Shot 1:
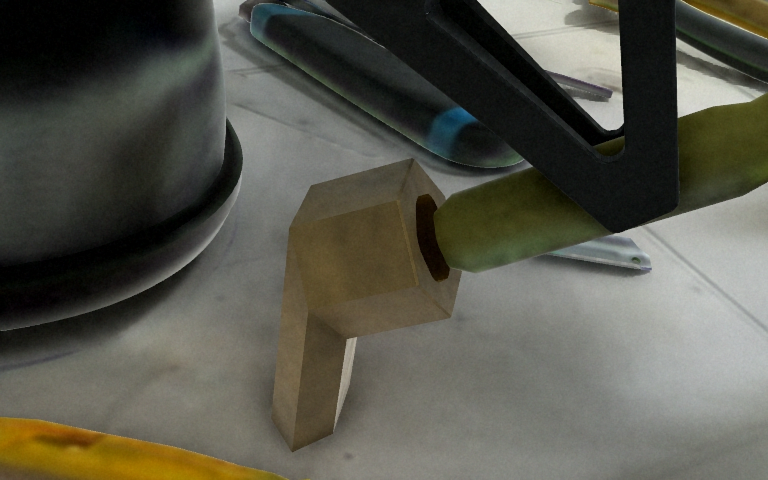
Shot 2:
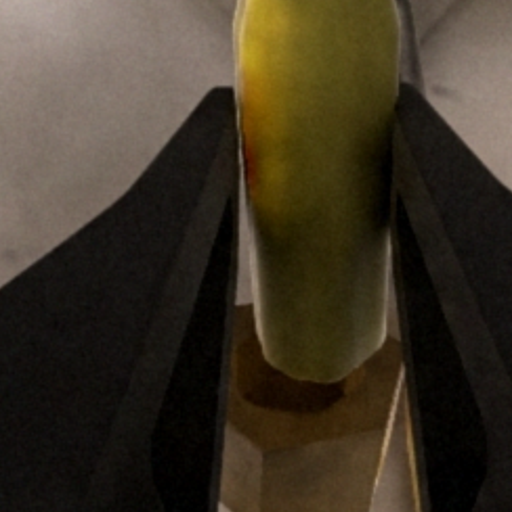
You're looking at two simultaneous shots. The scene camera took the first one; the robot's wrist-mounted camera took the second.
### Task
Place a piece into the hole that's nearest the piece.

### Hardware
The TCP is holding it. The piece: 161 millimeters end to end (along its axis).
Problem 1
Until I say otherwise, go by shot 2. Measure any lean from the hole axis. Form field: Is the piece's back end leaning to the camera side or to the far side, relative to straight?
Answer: The back end leans 3.0° to the camera side.
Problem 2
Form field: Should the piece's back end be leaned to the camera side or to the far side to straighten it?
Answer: The back end should be leaned 3.0° to the far side.
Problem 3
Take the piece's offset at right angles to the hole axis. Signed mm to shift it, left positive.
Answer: 3.6 mm
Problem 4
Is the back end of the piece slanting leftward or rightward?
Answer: It slants leftward.
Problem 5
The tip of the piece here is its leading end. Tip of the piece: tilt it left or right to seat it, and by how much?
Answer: Left by 3.6°
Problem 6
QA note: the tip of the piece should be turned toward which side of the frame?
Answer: Left
